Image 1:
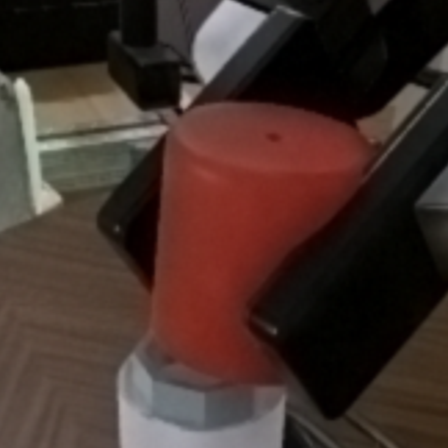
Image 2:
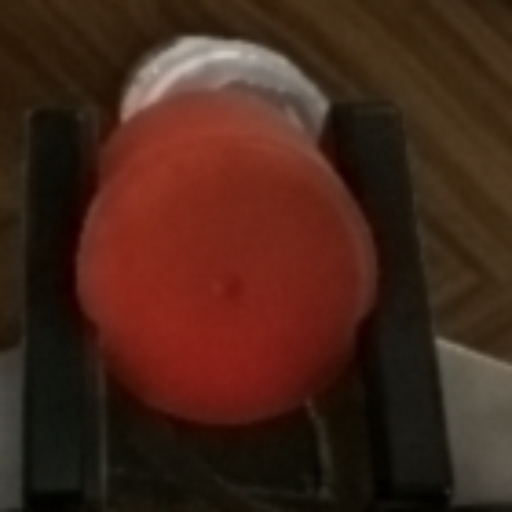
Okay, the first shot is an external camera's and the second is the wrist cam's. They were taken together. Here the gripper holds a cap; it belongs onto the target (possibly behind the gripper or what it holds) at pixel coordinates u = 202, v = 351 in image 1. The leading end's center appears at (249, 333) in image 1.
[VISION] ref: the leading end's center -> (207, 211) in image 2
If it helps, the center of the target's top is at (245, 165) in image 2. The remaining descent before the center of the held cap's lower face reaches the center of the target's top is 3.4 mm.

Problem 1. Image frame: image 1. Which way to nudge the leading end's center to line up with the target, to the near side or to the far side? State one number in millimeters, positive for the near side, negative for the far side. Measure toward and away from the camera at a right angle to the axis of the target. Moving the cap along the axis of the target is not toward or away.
-0.3

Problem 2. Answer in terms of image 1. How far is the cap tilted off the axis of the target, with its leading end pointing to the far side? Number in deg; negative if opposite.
-3
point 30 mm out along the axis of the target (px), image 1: (205, 135)
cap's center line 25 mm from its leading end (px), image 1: (275, 149)
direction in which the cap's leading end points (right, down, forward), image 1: [-0.14, 0.78, 0.61]
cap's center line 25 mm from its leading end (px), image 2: (226, 282)
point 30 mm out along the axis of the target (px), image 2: (282, 204)
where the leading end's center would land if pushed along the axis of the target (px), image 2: (205, 207)
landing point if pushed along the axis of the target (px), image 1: (248, 354)
